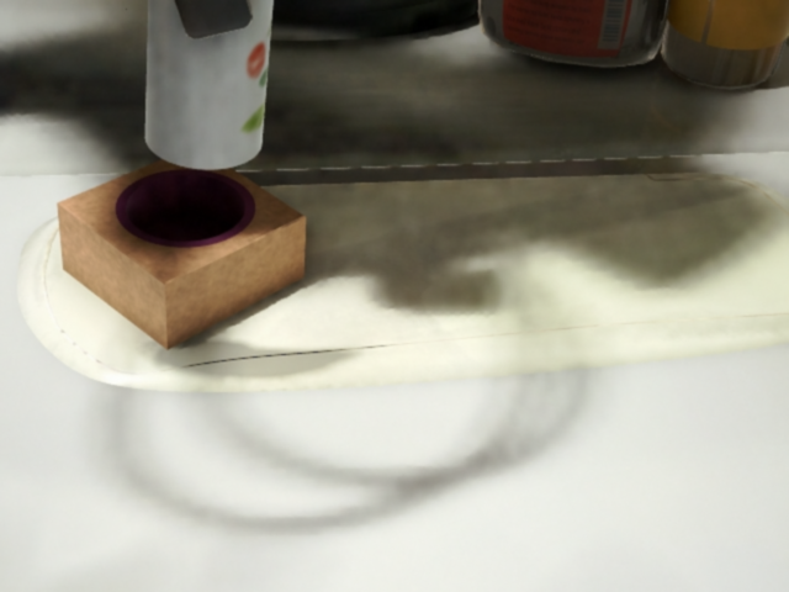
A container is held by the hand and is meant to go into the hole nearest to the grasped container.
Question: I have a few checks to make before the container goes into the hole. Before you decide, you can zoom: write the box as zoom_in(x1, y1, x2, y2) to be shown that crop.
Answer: zoom_in(40, 0, 370, 330)
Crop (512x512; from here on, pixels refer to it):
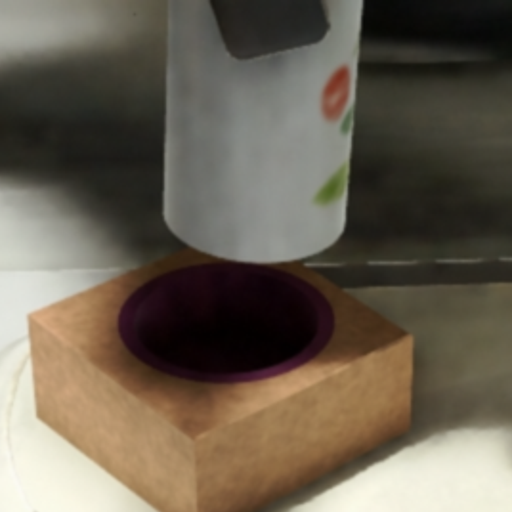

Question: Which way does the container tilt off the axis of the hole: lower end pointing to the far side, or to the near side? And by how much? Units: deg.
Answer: Near side, 1 deg

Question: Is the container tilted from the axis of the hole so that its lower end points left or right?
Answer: Left

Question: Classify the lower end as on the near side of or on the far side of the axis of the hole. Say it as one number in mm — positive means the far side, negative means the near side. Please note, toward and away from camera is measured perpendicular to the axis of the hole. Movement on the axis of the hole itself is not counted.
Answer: -2

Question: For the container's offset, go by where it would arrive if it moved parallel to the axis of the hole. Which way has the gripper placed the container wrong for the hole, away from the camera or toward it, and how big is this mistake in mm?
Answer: Toward the camera, 2 mm.

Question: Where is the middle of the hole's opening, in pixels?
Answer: (226, 320)

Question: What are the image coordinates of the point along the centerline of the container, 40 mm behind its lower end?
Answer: (263, 58)

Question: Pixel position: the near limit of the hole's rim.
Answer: (227, 373)

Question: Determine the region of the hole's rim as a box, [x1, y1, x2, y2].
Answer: [134, 270, 318, 373]

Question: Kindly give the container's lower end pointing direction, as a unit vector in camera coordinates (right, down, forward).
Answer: [-0.12, 0.80, 0.59]

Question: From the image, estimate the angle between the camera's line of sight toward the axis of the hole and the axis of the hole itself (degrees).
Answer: 56 deg

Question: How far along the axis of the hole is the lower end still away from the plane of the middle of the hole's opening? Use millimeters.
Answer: 30 mm

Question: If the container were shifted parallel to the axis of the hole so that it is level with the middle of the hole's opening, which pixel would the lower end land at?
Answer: (256, 325)
